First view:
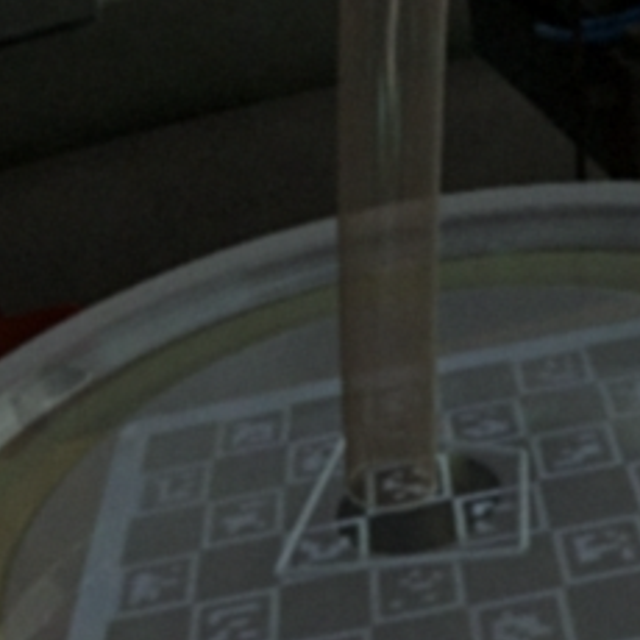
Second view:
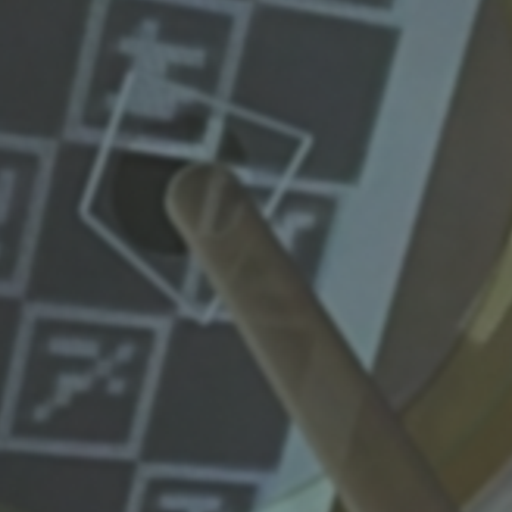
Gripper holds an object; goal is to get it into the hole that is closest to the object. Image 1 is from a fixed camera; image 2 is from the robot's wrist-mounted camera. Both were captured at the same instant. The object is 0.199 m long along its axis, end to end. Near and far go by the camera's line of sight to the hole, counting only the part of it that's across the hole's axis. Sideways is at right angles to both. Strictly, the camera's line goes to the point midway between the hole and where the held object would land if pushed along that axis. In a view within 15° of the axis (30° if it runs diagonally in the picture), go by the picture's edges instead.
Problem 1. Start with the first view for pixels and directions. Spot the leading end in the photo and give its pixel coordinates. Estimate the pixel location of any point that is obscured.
[391, 486]

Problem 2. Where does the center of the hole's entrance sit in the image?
[392, 494]

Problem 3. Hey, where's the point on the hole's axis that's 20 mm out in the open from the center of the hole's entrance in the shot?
[330, 208]

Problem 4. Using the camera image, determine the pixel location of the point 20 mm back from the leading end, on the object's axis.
[388, 191]

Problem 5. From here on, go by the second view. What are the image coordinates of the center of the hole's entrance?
[202, 197]

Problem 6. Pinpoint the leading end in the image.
[206, 199]

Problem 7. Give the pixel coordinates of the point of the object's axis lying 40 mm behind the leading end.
[351, 429]

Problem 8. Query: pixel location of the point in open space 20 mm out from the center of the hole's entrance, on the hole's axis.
[313, 312]

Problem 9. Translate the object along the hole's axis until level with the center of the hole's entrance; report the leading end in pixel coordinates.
[202, 195]

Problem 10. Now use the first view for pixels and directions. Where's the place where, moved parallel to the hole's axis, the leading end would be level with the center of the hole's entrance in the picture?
[393, 495]

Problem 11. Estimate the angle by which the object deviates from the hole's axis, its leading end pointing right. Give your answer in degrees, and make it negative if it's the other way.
-10

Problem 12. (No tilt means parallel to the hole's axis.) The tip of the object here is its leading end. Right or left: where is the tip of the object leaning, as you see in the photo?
left
